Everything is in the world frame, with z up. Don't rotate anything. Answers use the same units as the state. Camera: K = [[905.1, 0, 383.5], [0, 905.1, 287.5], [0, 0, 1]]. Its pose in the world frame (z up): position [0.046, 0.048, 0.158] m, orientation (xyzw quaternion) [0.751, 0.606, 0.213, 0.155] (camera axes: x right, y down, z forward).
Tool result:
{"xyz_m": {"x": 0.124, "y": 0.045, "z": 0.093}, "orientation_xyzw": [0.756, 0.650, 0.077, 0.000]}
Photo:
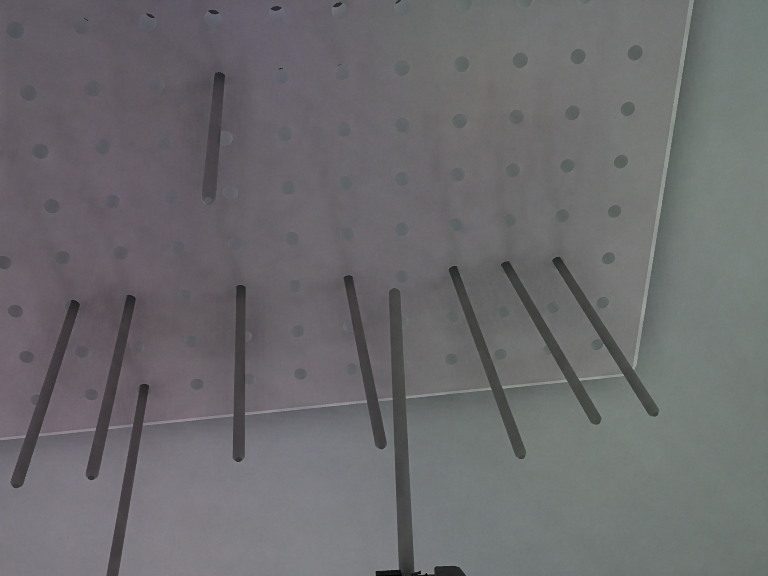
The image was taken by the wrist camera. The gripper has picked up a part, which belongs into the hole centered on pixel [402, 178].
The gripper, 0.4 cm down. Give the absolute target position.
{"x": 0.124, "y": 0.045, "z": 0.089}
